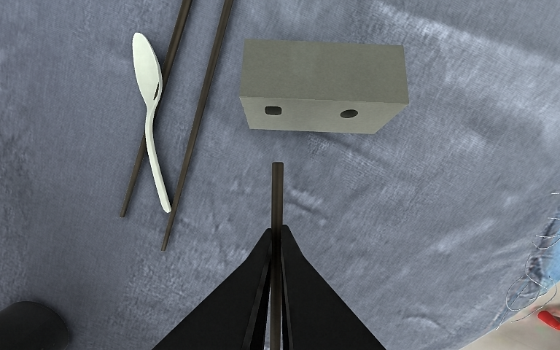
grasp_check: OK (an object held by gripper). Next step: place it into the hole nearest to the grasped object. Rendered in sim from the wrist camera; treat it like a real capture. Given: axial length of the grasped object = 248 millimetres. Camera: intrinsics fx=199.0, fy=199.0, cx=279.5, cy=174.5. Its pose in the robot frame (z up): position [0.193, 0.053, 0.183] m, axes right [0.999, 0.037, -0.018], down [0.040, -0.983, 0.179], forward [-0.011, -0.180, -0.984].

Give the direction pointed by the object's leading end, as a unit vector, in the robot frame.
[-0.02, 0.99, -0.12]

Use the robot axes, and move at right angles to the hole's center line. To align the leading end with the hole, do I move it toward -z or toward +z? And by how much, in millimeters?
3 mm -z

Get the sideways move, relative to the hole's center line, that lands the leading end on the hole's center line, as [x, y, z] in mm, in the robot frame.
[-4.0, -1.1, -2.6]

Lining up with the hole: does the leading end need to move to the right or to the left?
Left

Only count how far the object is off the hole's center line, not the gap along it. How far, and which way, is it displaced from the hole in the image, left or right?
4 mm right

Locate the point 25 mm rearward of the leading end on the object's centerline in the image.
(277, 208)

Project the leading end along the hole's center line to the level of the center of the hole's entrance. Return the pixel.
(280, 108)

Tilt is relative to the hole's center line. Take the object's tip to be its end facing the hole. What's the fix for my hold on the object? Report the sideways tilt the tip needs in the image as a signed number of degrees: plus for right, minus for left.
2°

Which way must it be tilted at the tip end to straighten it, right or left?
right

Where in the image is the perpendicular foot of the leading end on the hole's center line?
(270, 163)

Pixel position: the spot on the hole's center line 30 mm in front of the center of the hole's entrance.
(270, 160)

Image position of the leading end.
(277, 162)

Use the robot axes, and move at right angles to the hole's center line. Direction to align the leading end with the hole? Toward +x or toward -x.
-x

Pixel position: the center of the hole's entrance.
(273, 110)

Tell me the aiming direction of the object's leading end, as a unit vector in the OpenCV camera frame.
[0.02, -1.00, -0.06]

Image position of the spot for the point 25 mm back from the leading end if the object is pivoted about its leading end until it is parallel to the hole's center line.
(275, 209)

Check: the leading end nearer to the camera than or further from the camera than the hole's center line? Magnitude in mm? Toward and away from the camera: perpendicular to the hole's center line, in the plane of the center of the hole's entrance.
3 mm nearer

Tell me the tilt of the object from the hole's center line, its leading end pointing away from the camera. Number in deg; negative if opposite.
-15

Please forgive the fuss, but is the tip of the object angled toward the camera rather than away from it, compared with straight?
Yes

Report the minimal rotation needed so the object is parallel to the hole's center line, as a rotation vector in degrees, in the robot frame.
[-15, -1, -1]
